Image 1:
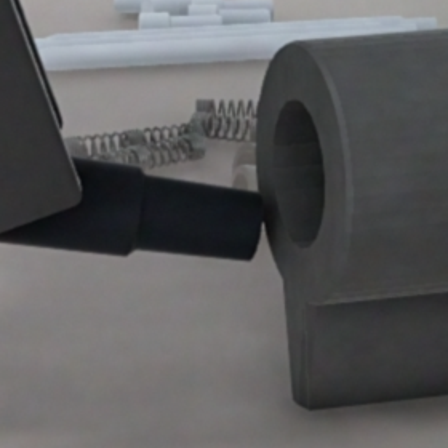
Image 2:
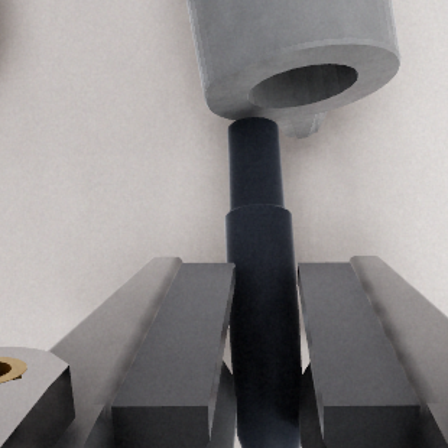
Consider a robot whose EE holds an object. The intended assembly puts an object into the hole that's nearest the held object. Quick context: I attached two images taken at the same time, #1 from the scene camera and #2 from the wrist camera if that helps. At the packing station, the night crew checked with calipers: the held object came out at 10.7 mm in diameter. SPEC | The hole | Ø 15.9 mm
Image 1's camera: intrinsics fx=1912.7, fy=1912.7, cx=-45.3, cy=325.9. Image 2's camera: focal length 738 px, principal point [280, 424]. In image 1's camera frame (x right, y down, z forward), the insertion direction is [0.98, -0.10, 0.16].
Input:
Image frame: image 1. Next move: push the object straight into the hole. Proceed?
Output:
No. Swing the object's back end 13 degrees toward the bottom of the picture and 3 degrees toward the viewer, pivoting on its leading end. Move the object 5 mm toward the top of the picture and 10 mm toward the viewer. Then guide it straight in.

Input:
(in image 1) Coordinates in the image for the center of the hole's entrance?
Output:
[297, 174]

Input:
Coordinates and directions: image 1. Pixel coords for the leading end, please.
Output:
[252, 226]

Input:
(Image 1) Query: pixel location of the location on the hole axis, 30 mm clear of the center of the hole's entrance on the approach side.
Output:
[24, 199]

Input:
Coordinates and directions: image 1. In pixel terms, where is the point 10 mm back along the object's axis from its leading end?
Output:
[166, 215]

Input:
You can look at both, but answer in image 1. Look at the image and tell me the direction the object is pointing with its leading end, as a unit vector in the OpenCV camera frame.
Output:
[0.99, 0.12, 0.11]

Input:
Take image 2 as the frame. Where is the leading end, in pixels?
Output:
[253, 129]

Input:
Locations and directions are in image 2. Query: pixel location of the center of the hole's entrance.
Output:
[302, 87]

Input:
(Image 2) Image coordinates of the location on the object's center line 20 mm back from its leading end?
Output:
[260, 256]

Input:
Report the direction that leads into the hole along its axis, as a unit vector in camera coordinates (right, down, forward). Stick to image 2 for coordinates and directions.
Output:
[-0.18, -0.98, -0.10]

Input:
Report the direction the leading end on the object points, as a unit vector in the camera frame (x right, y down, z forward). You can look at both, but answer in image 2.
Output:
[-0.06, -0.99, 0.09]

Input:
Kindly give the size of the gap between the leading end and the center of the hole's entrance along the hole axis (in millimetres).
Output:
2

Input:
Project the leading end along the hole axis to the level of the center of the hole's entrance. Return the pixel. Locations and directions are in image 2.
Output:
[250, 115]

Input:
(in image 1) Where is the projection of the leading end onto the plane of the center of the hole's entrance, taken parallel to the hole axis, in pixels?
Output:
[271, 224]

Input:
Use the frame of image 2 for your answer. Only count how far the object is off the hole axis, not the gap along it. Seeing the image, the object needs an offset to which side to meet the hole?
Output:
The right
